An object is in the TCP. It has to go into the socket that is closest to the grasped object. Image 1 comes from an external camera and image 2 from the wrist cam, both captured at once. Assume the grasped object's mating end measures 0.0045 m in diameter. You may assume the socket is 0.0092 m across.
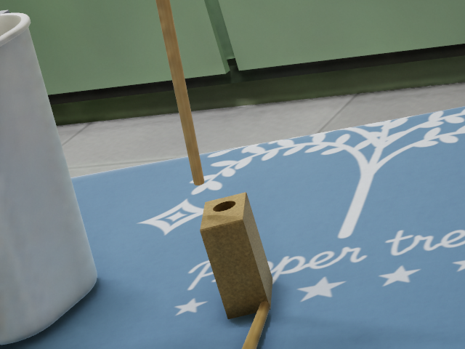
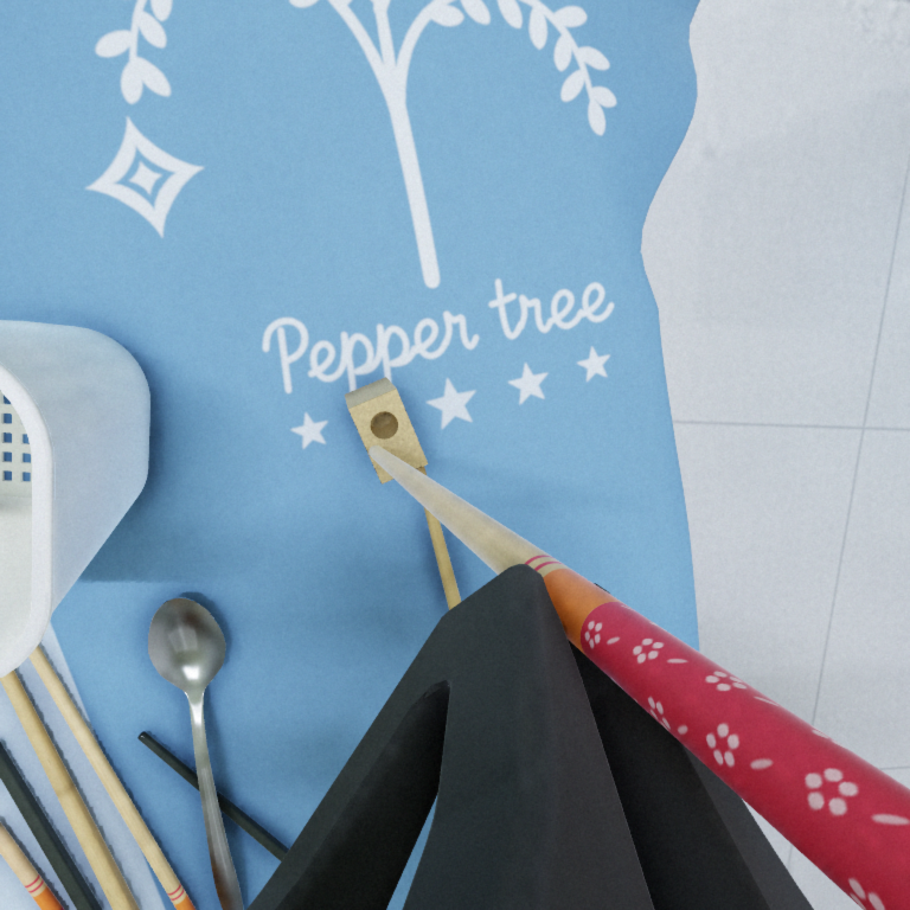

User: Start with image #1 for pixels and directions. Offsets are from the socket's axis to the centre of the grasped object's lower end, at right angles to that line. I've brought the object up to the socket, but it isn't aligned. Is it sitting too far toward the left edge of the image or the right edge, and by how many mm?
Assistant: The left edge, 6.6 mm
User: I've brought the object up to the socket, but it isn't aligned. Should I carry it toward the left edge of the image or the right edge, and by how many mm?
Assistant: The right edge, 6.6 mm
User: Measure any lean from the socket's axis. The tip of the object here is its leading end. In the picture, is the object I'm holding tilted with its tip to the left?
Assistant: Yes
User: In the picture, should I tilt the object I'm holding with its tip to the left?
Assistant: No
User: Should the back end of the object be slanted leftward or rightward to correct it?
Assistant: It should be slanted leftward.
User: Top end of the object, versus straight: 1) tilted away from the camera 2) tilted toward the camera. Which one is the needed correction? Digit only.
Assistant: 2
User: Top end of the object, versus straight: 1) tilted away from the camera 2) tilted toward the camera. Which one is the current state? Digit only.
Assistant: 1
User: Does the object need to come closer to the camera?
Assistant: No.
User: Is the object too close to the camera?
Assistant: Yes.
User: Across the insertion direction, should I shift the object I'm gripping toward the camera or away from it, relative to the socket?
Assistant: I should shift it away from the camera.
